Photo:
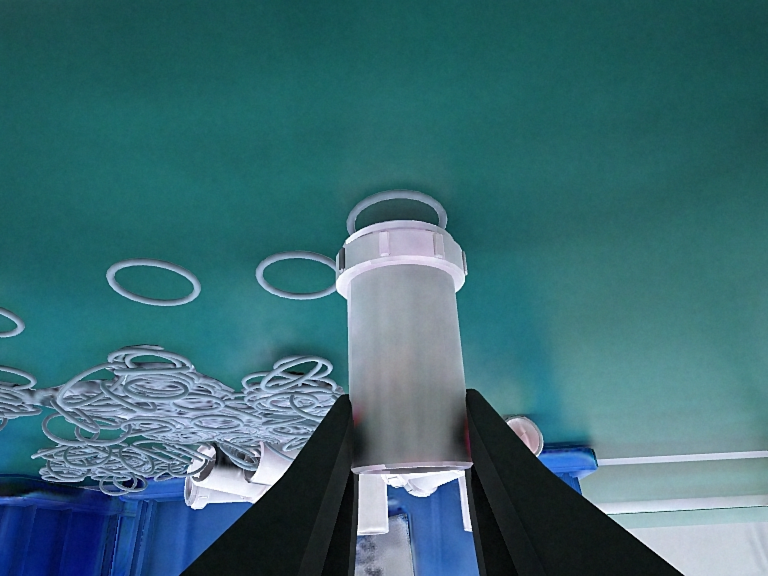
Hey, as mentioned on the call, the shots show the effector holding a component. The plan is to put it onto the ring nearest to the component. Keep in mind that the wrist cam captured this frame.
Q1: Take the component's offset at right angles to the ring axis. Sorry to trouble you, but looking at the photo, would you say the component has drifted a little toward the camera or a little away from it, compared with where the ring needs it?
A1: away
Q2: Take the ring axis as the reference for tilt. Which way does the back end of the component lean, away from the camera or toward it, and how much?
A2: Away from the camera, 7 degrees.
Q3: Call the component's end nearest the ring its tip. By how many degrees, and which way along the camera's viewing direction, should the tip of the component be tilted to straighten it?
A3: 7° away from the camera
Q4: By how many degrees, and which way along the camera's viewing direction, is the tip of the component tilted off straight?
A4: 7° toward the camera
